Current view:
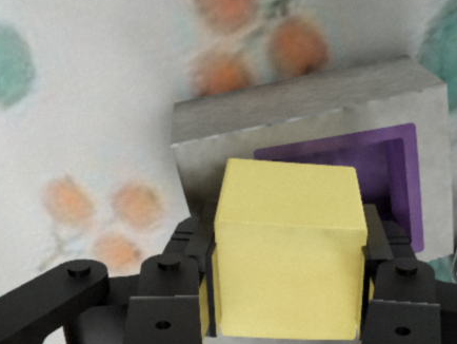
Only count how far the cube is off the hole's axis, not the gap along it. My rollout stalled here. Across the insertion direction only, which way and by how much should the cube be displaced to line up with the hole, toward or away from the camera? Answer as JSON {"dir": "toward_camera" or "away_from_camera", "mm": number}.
{"dir": "away_from_camera", "mm": 7}
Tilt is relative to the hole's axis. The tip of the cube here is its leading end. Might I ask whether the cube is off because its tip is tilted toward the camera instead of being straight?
No
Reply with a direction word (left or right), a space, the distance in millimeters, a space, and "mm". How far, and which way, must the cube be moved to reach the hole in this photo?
right 17 mm
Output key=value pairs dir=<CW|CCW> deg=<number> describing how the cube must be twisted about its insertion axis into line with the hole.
dir=CCW deg=10
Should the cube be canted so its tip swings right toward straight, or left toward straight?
Left
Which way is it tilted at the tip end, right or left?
right
